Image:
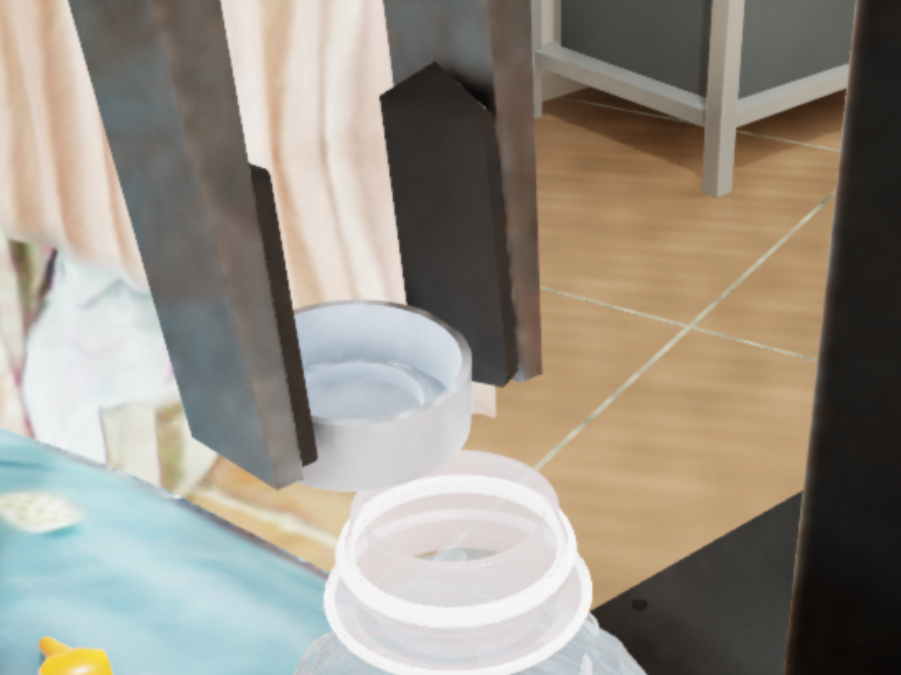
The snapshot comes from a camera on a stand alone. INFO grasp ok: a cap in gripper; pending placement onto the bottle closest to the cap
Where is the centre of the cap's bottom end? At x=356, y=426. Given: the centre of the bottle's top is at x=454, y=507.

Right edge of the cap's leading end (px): x=470, y=422
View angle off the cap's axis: 55 degrees
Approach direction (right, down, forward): [0.03, 0.85, 0.53]
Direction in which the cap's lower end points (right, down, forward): [-0.02, 0.82, 0.57]
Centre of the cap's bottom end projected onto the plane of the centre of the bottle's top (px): x=359, y=455
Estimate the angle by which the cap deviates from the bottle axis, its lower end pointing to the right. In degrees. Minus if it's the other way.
-2
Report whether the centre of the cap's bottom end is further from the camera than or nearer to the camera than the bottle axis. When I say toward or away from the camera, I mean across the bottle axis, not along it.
Further
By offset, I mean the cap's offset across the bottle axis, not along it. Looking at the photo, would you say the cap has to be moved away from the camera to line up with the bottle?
No
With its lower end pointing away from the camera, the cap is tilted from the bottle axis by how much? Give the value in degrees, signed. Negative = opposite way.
+3
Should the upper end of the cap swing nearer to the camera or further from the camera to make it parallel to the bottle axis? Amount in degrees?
3 degrees further
